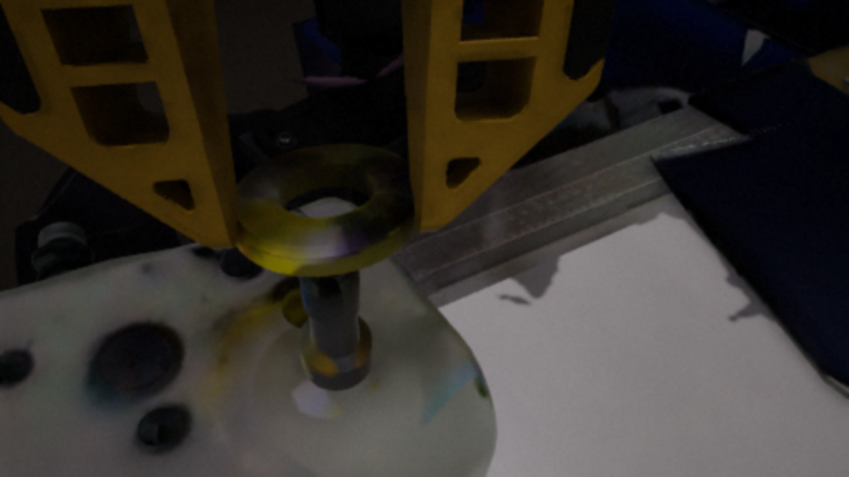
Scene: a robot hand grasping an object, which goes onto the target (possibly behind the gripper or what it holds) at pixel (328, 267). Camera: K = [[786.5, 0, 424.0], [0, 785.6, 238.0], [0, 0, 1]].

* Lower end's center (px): (331, 214)
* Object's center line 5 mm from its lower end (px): (329, 191)
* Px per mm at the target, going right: 5.4
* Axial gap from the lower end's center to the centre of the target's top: 8.7 mm
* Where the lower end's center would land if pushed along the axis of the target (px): (334, 246)

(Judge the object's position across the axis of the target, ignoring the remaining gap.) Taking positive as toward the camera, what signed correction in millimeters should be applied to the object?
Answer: +5.3 mm

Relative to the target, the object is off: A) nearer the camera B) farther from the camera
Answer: B

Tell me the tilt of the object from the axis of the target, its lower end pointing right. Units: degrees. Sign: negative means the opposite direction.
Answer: 0

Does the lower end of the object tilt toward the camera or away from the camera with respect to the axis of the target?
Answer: Toward

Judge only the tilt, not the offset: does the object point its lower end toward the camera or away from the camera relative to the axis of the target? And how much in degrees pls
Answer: Toward, 11°
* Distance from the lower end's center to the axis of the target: 5.5 mm
